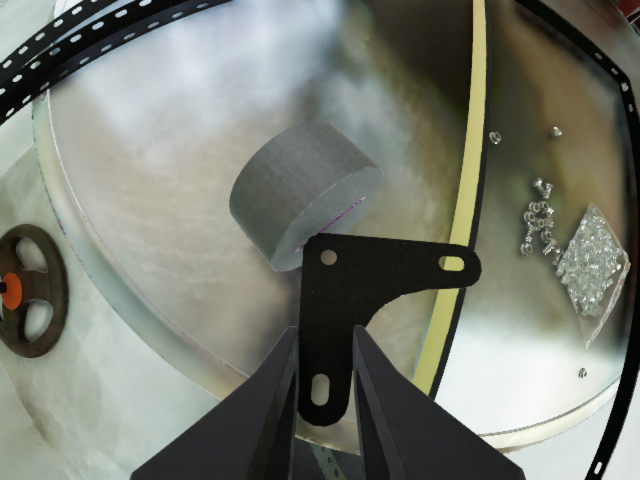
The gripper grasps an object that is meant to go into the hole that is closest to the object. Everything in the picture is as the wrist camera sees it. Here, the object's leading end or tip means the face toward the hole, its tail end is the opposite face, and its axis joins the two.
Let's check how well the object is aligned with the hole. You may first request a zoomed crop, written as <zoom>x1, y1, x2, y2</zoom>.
<zoom>230, 130, 550, 450</zoom>
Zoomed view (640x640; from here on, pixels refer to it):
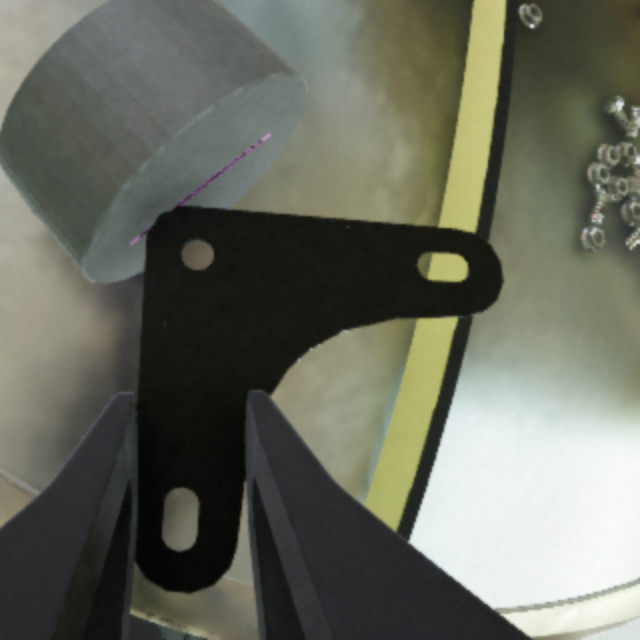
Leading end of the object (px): (159, 214)
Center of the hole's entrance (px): (202, 186)
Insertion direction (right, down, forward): [-0.64, -0.72, 0.28]
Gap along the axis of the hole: 3.0 mm
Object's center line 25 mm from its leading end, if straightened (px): (241, 308)
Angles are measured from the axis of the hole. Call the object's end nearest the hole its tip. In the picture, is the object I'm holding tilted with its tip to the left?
Yes
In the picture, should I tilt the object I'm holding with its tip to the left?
No
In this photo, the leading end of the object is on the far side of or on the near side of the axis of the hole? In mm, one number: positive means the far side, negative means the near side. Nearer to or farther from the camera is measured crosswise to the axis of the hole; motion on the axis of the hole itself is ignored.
-15.0
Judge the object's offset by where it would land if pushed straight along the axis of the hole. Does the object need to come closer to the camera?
No.
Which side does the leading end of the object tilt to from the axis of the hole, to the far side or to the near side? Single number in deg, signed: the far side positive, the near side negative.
2
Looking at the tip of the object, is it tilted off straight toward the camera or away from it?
Away
